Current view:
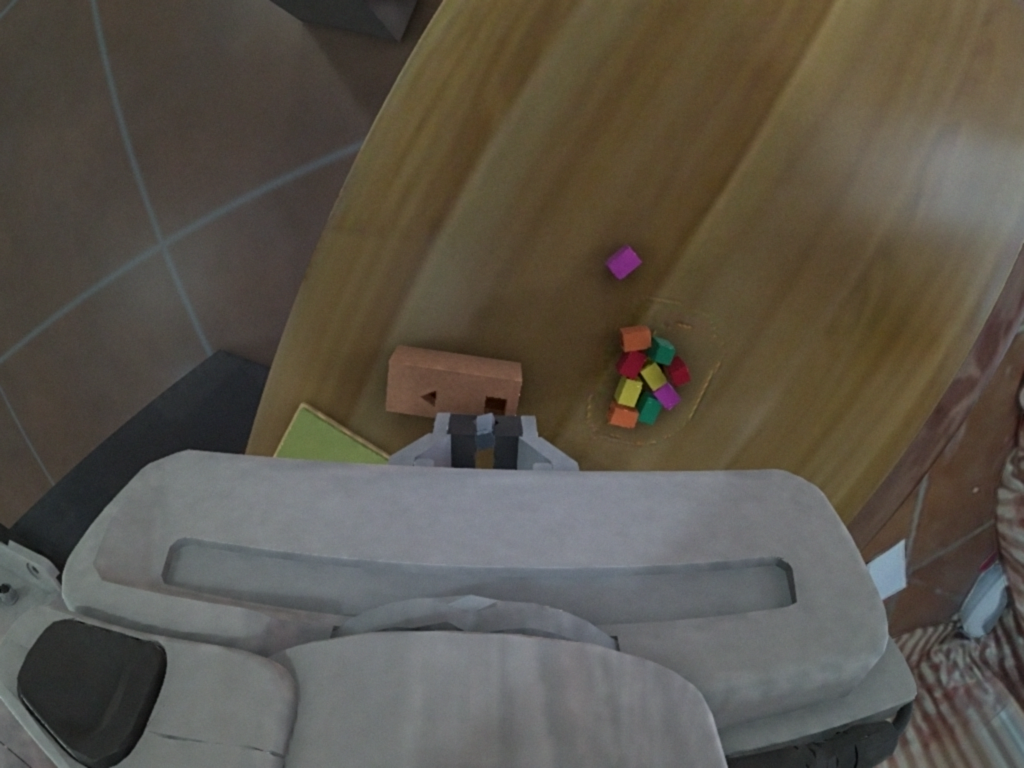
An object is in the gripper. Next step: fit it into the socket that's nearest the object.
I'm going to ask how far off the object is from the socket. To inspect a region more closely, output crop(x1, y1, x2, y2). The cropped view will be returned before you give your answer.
crop(440, 370, 540, 470)
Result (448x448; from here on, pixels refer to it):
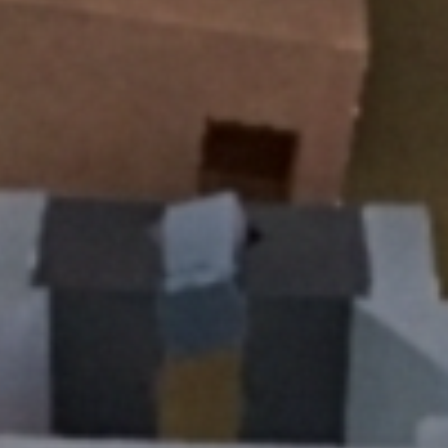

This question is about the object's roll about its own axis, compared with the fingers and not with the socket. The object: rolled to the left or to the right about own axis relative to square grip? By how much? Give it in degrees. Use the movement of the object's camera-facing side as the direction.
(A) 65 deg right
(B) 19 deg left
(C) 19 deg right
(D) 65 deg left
B

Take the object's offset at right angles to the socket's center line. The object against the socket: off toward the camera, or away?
away

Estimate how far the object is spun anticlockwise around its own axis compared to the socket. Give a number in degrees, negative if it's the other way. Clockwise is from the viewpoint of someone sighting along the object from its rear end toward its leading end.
26

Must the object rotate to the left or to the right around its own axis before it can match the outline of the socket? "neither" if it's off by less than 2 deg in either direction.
Right

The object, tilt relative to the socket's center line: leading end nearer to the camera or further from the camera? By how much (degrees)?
Nearer, 8 deg

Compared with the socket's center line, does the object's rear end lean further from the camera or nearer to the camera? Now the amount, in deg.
Further, 8 deg

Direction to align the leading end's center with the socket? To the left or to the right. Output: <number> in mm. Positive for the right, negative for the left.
3.4

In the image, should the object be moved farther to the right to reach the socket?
Yes

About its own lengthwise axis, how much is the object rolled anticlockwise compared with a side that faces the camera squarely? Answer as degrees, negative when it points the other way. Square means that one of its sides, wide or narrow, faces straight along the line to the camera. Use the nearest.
21

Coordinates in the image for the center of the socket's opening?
x=247, y=168

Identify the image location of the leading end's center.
x=204, y=236

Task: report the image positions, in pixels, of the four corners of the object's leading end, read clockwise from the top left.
x=146, y=211, x=234, y=189, x=262, y=260, x=176, y=281

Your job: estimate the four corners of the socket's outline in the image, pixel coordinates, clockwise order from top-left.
x=206, y=118, x=303, y=131, x=287, y=217, x=193, y=204

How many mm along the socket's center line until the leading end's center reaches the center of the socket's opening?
7.1 mm

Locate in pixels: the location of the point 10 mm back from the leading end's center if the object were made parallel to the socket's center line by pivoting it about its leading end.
x=201, y=294

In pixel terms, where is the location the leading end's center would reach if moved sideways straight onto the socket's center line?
x=246, y=206

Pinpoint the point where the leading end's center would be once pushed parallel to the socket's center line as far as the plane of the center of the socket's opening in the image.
x=207, y=198

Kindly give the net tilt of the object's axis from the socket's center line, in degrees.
8 deg
